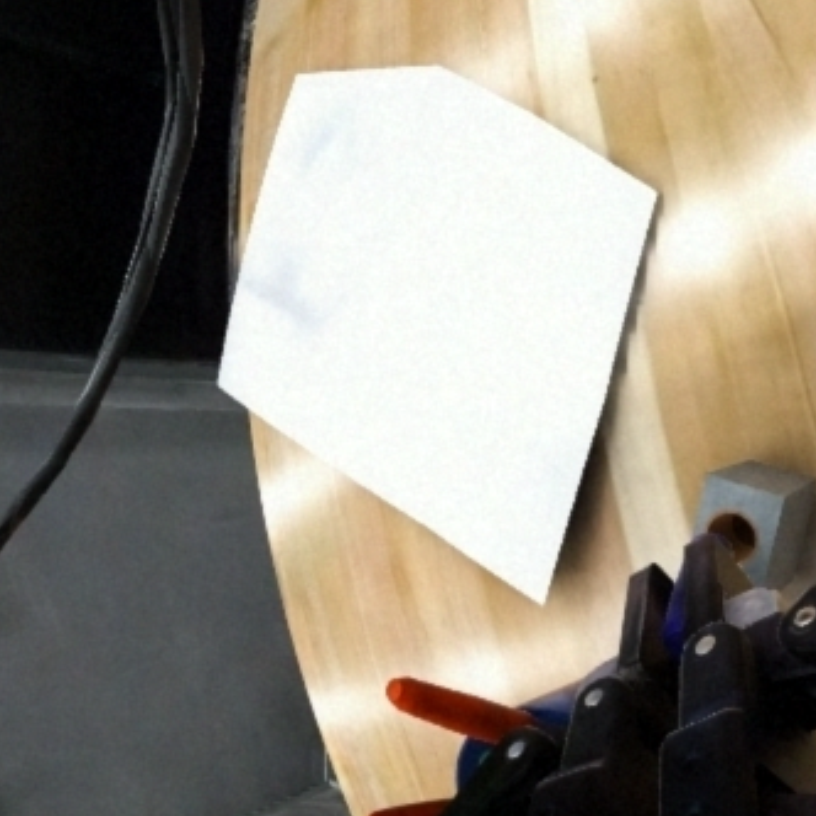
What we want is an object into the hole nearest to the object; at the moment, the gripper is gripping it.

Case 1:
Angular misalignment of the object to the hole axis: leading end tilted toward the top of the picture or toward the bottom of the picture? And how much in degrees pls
Hard to tell from this view: somewhere between 16.0 degrees up and 17.0 degrees down. I'd look again from closer, or from another side.
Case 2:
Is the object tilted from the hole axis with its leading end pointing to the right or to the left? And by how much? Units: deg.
Unclear from this view: probably between 25.0 degrees left and 7.0 degrees right. I'd look again from closer, or from another side.
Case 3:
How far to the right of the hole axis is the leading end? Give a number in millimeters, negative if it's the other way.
0.1
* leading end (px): [710, 552]
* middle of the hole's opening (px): [730, 538]
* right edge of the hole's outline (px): [755, 540]
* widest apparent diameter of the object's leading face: 47 px
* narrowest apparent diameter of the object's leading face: 41 px
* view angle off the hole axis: 24.3 degrees
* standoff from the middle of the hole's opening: 15.8 mm
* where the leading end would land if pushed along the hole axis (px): [731, 540]
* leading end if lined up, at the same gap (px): [709, 550]
